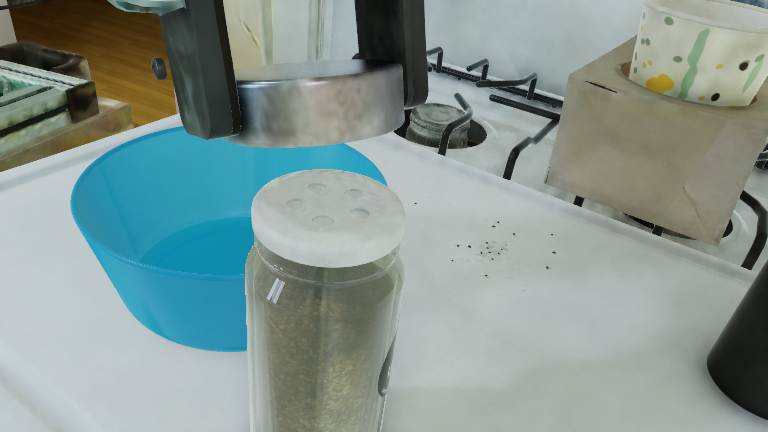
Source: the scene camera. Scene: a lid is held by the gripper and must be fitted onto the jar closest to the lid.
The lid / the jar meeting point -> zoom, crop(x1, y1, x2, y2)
crop(140, 0, 440, 300)
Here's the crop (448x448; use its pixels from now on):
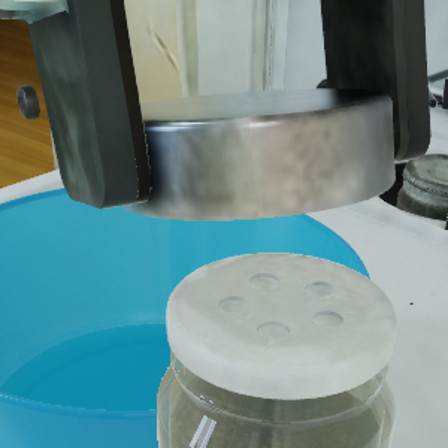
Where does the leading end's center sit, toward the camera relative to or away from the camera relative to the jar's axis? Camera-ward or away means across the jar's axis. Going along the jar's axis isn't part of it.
Away
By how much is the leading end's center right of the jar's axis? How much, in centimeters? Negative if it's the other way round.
-0.50
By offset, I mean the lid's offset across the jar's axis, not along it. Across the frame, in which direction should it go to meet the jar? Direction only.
right
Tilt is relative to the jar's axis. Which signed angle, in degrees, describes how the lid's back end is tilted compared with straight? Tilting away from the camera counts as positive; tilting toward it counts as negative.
+13°
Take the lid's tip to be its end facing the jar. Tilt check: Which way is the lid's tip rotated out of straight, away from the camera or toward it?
The tip is rotated 13° toward the camera.
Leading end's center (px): (259, 190)
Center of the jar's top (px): (283, 303)
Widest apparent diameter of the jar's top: 230 px
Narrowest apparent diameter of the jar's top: 120 px
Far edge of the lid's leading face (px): (266, 167)
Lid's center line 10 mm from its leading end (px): (253, 128)
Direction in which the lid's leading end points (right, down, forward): [0.05, 0.94, 0.34]
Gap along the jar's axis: 1.71 cm
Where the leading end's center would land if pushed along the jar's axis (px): (255, 280)
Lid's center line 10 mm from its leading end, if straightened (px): (261, 131)
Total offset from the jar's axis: 0.88 cm
